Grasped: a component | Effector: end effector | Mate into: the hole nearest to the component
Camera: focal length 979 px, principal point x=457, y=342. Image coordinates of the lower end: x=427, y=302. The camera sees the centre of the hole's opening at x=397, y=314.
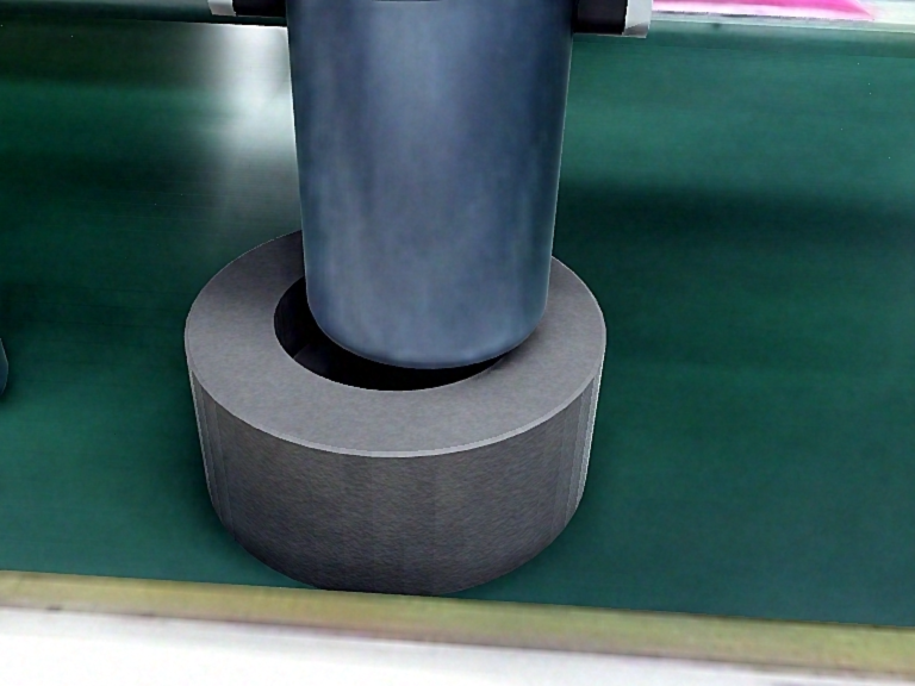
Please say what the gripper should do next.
Move the component 7.5 mm left and 1.2 mm away from the camera. Then slide it straight in.
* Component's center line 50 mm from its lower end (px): x=429, y=115
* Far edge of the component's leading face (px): x=426, y=244
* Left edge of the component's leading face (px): x=311, y=302
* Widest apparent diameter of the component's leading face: 231 px
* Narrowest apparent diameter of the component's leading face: 128 px
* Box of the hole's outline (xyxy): [273, 251, 519, 390]
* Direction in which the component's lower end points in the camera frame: [-0.03, 0.81, 0.59]
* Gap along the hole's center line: 4.4 mm
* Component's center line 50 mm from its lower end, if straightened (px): x=430, y=114
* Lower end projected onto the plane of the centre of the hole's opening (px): x=427, y=317
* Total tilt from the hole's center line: 0°
